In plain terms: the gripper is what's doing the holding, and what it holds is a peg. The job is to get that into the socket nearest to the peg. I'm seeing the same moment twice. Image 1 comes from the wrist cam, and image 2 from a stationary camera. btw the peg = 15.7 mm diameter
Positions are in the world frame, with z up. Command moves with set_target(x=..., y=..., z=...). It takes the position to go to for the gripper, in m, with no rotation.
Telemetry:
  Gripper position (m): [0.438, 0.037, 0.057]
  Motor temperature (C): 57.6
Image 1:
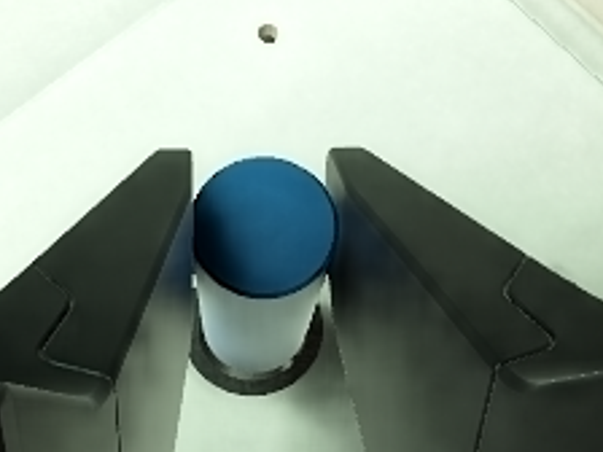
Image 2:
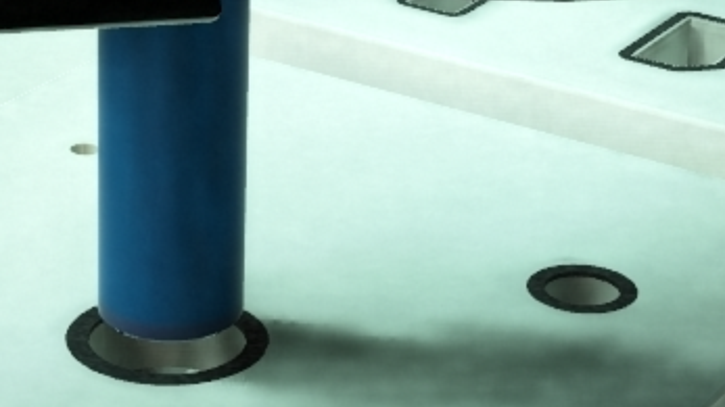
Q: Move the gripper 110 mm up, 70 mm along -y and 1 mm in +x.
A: set_target(x=0.439, y=-0.033, z=0.167)
